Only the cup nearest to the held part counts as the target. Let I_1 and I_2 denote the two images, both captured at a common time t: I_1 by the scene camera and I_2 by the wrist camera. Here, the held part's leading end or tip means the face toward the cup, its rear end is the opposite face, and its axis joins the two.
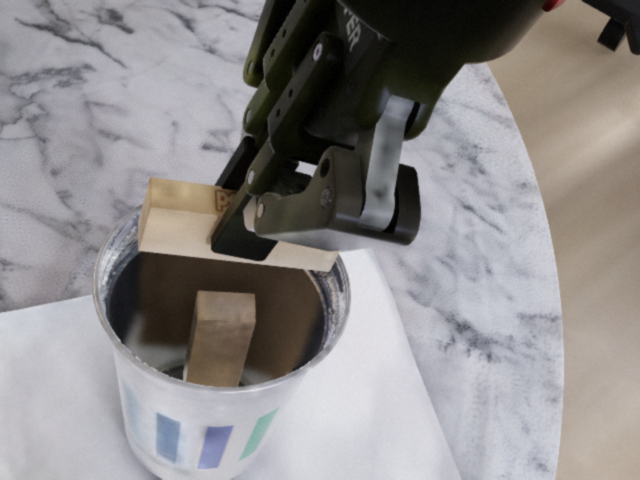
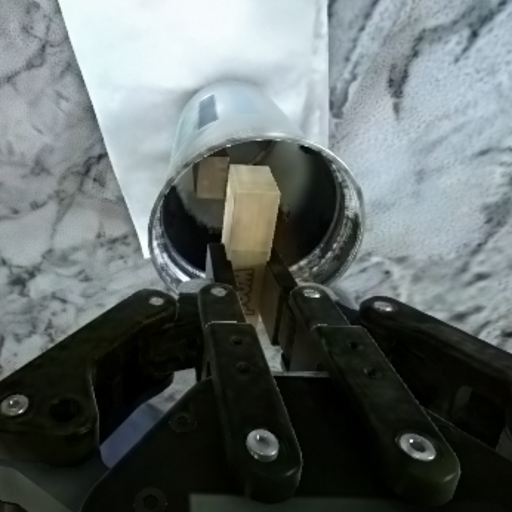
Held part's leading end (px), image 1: [235, 247]
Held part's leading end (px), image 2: [238, 248]
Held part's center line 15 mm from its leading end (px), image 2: [242, 269]
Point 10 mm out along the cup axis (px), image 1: [228, 267]
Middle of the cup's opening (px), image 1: [225, 282]
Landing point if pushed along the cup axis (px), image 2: [235, 233]
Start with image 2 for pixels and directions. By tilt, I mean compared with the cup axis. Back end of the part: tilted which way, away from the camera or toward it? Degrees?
Toward the camera, 7°
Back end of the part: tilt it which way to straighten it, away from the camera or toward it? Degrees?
Away from the camera, 7°
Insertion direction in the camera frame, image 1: [-0.20, 0.60, 0.78]
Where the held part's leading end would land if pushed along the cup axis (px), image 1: [231, 263]
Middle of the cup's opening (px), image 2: [255, 239]
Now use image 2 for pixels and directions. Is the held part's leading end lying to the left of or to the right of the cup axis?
Left
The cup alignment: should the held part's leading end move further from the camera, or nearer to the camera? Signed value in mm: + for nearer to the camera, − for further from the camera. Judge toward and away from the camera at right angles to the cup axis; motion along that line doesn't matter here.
-5.4
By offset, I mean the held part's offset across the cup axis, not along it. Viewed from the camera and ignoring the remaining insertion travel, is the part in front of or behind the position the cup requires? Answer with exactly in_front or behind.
in_front
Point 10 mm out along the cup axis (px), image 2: [258, 253]
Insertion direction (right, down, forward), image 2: [0.02, -0.57, 0.82]
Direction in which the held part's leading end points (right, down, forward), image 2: [0.04, -0.47, 0.88]
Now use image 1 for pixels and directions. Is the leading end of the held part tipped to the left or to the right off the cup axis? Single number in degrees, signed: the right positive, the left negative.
-6
